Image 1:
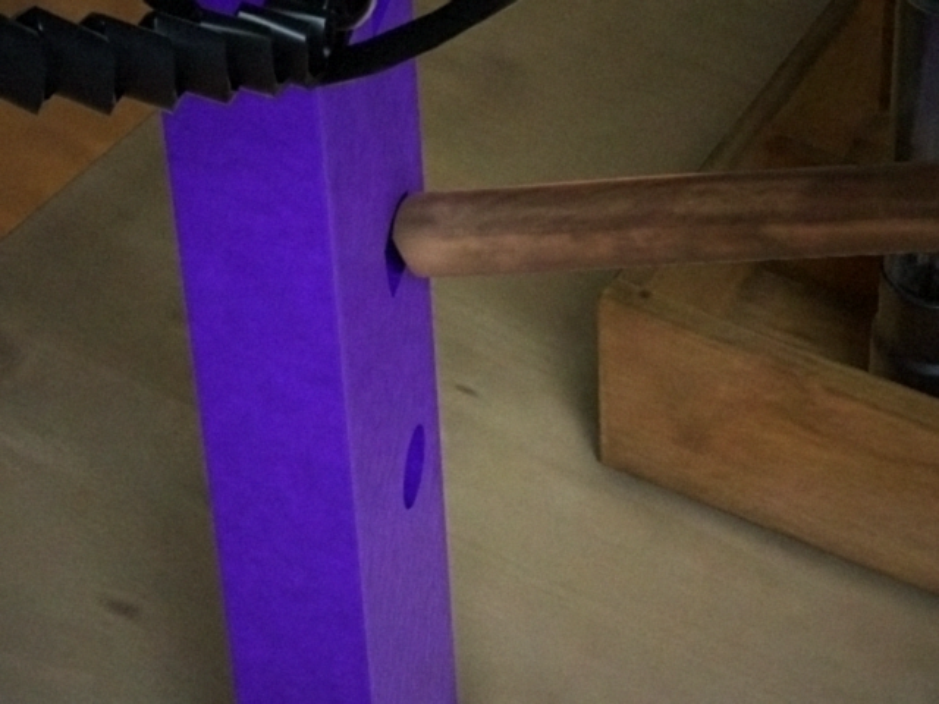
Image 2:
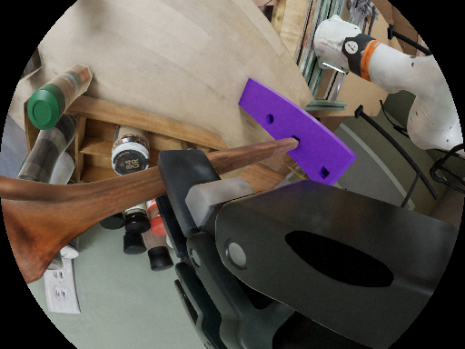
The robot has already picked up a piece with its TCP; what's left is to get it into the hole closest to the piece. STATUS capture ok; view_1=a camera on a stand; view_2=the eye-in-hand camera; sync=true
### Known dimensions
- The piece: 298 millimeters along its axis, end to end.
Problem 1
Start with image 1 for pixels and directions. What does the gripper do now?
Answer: Tilt the piece's tail end 9 degrees toward the bottom of the picture and 16 degrees away from the viewer, pivoting on its leading end. Shift the piece 1.9 mm toward the bottom of the picture. Then guide it straight in.
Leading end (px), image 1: x=409, y=235
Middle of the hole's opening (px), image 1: x=398, y=244
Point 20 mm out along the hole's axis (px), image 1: x=505, y=258
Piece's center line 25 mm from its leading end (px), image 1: x=534, y=230
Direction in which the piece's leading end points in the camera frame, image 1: [-0.89, 0.02, 0.45]
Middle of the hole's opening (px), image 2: x=294, y=141
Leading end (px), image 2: x=293, y=143
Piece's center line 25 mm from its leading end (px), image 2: x=287, y=144
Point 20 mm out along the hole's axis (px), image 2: x=285, y=140
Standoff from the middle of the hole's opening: 2.0 mm
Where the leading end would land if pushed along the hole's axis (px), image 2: x=294, y=143
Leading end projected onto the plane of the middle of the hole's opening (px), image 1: x=399, y=234
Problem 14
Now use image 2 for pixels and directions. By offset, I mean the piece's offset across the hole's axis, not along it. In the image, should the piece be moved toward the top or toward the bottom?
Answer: Top
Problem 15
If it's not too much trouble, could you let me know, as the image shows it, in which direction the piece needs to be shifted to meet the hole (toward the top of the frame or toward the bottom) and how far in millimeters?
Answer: Toward the top of the frame, 1.8 mm
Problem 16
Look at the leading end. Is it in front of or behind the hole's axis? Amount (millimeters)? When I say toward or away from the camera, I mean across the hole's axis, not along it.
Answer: 0.7 mm in front
